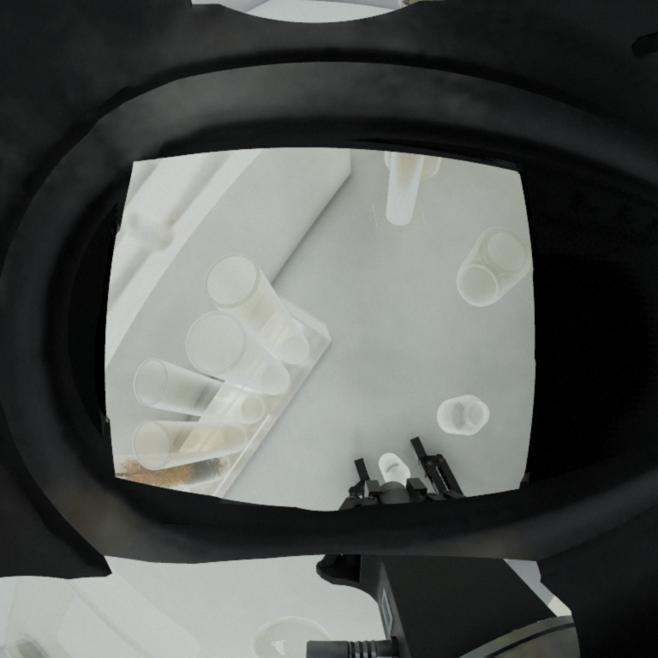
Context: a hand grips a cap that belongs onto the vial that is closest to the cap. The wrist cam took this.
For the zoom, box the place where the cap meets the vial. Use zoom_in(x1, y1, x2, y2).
zoom_in(330, 450, 430, 550)
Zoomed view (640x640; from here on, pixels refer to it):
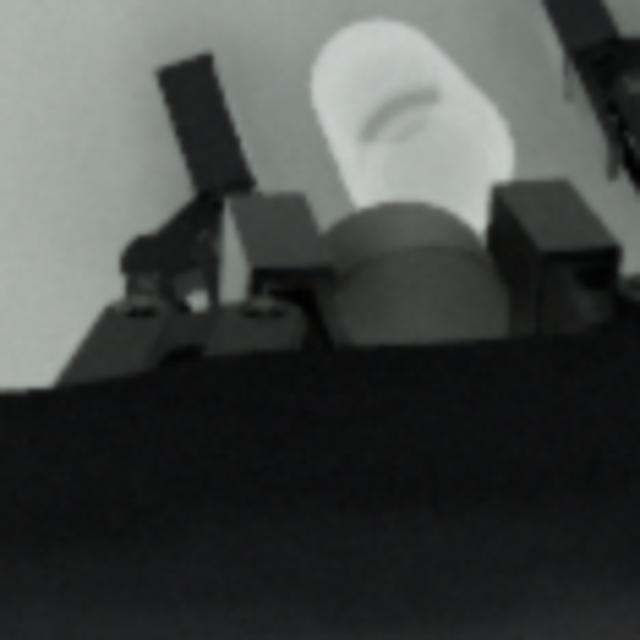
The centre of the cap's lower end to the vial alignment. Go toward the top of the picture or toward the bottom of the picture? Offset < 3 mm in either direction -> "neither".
up
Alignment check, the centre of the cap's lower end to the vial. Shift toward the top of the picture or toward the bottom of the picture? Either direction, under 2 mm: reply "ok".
up
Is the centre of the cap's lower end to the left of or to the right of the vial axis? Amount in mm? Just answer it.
8.4 mm left
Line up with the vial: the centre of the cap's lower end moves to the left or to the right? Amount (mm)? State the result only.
8.4 mm right
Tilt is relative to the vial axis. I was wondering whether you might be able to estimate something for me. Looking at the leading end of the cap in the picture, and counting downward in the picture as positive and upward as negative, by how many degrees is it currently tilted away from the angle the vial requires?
-13°
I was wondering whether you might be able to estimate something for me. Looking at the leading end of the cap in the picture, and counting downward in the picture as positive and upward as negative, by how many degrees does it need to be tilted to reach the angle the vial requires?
+13°
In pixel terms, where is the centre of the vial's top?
(441, 181)
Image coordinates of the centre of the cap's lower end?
(389, 286)
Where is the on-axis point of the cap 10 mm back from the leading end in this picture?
(409, 330)
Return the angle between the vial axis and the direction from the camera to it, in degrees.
13
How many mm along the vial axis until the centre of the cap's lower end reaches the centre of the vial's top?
Unclear from nearly end-on: probably 8 to 34 mm. A side view would settle it.
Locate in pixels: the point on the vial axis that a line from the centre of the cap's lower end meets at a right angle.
(473, 230)
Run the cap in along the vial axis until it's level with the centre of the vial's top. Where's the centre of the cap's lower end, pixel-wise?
(367, 232)
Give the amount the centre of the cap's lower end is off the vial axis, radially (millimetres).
10.1
